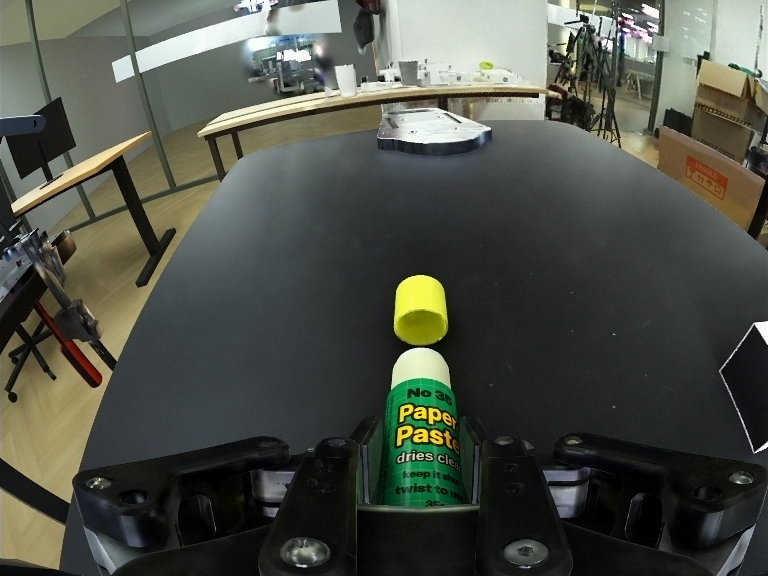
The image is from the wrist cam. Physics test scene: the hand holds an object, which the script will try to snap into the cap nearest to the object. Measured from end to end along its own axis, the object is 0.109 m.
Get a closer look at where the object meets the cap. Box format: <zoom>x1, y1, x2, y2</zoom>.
<zoom>220, 226, 570, 576</zoom>
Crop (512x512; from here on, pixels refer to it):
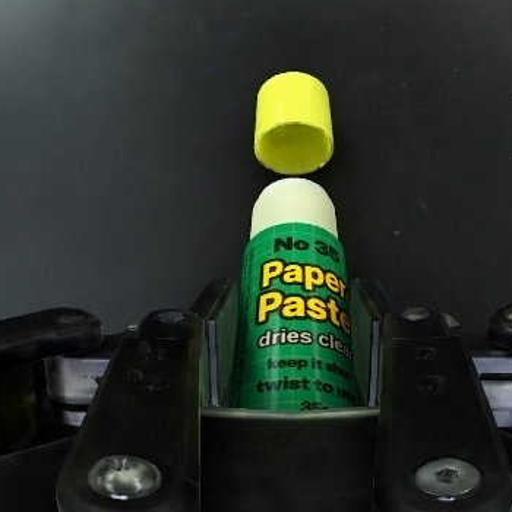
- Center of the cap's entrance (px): x=294, y=149
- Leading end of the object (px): x=293, y=205
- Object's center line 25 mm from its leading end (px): x=293, y=259
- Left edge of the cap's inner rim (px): x=257, y=150
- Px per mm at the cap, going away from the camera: 1.8
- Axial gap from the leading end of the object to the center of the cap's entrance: 29 mm
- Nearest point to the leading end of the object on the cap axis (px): x=295, y=212
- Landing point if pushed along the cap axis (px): x=292, y=142
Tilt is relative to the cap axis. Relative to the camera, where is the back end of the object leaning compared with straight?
Toward the camera
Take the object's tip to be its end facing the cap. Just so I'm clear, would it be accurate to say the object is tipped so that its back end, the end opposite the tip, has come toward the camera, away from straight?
Yes
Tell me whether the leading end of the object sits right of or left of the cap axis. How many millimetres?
0 mm
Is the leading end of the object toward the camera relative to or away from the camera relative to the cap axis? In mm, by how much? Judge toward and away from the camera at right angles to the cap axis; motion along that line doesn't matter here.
4 mm toward
